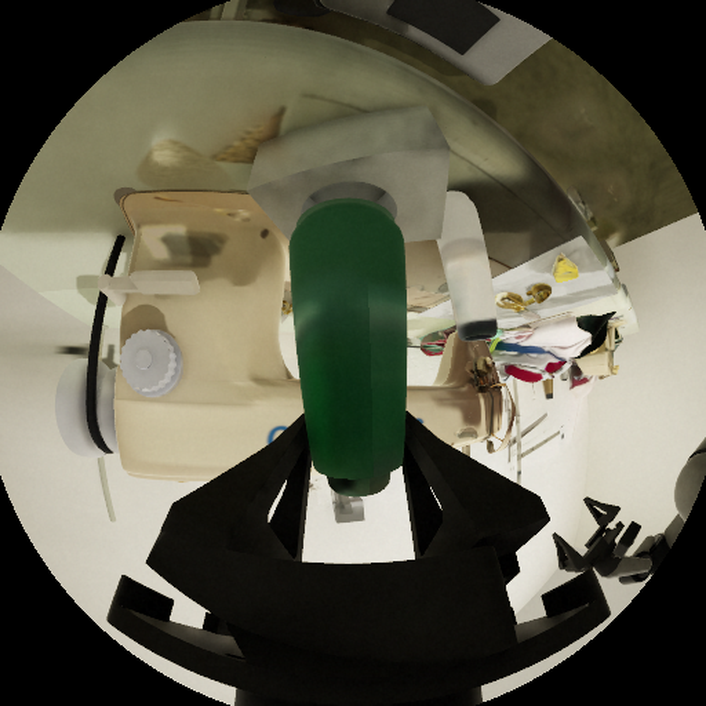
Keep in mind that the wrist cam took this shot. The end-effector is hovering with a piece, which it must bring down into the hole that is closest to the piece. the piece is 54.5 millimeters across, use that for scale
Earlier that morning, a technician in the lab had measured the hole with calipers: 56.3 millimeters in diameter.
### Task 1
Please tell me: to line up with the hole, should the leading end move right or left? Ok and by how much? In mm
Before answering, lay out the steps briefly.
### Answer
Leading end at (345, 229), hole at (349, 215)
Gap along the axis ≈ 22.4 mm
Pushed straight in, it lands at (343, 197)
Its miss has a component of 4.2 px left
Scale that way ≈ 1.79 px/mm
Offset = 4.2 / 1.79 = 2.3 mm
=> 2.3 mm right
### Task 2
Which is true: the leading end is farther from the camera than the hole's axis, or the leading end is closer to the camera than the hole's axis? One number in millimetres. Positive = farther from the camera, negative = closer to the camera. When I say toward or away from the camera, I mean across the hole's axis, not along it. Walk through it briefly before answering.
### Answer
Leading end at (345, 229), hole at (349, 215)
Gap along the axis ≈ 22.4 mm
Pushed straight in, it lands at (343, 197)
Its miss has a component of 18.1 px closer to the camera
Scale that way ≈ 1.14 px/mm
Offset = 18.1 / 1.14 = 15.9 mm
=> -15.9
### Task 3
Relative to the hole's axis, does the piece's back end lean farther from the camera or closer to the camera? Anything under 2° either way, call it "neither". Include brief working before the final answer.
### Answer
If it were straight, the piece would be seen about 53° from end-on
It's seen about 56° from end-on
Its back end leans 56 - 53 = 3° farther from the camera, so its leading end points closer to the camera
=> farther
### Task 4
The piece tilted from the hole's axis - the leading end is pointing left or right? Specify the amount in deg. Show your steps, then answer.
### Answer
Leading end at (345, 229)
50 mm back along its center line: (350, 327)
If it were straight, that would be at (351, 325)
The difference has a component of 0.7 px left
At about 2.34 px/mm, that's 0.7 / 2.34 = 0.3 mm
Its back end leans asin(0.3 / 50) = 0° that way
=> 0°
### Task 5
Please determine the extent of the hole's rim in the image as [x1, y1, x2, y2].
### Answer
[300, 181, 397, 241]
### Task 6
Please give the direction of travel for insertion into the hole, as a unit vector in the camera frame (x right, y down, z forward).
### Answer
[-0.06, -0.98, 0.17]
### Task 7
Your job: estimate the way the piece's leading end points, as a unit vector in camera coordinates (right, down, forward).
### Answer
[-0.05, -0.99, 0.11]
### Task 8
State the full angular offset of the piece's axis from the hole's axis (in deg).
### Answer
4
